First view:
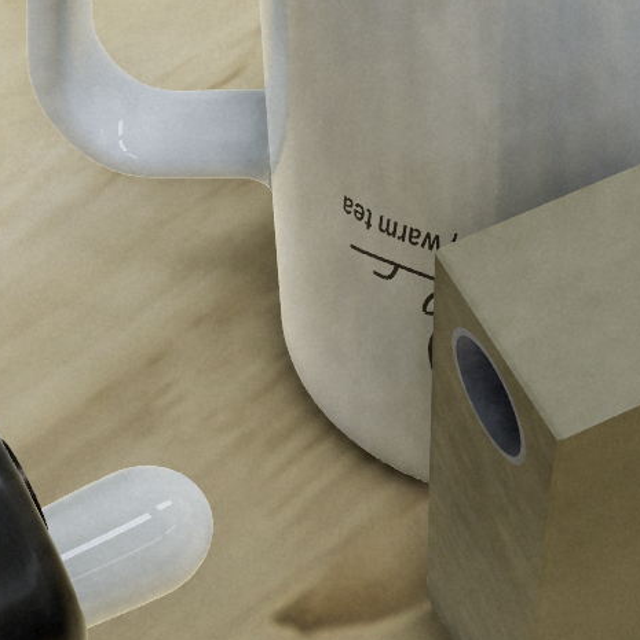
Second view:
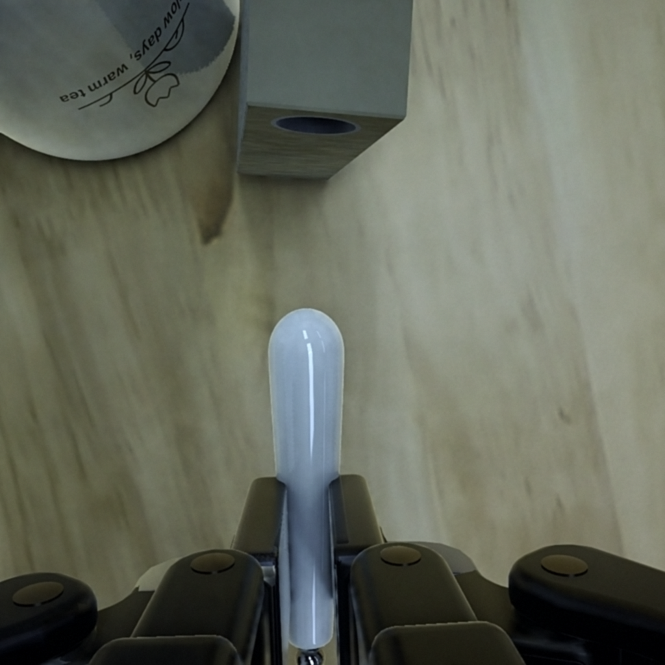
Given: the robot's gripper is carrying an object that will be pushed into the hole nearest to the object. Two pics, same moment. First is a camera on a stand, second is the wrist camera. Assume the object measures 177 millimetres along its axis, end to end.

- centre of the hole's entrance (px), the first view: [487, 396]
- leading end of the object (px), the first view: [206, 501]
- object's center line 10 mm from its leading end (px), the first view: [118, 542]
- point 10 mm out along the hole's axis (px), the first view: [404, 432]
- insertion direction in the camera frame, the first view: [0.91, -0.38, 0.19]
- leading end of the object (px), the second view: [305, 308]
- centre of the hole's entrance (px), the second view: [316, 125]
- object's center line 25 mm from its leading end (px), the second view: [307, 447]
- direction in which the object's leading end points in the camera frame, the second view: [-0.01, -1.00, -0.05]
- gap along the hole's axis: 32.4 mm
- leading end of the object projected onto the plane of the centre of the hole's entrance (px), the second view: [314, 122]
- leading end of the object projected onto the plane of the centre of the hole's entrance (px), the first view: [486, 380]
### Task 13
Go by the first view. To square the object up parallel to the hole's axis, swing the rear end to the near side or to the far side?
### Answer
far side
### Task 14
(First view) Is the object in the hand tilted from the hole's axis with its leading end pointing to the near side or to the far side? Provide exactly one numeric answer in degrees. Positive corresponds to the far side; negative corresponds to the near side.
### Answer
4
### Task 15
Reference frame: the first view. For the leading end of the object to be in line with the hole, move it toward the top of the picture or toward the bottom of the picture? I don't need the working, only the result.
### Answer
down
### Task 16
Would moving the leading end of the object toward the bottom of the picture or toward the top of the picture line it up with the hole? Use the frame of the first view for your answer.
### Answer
down
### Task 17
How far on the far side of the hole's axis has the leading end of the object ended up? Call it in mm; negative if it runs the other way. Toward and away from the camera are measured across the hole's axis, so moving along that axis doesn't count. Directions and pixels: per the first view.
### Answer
-1.8
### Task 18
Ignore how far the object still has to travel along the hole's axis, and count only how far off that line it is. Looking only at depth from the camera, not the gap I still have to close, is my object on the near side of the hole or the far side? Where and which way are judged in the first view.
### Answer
It's on the near side.
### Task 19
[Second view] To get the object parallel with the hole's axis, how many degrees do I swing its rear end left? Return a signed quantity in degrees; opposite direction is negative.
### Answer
3
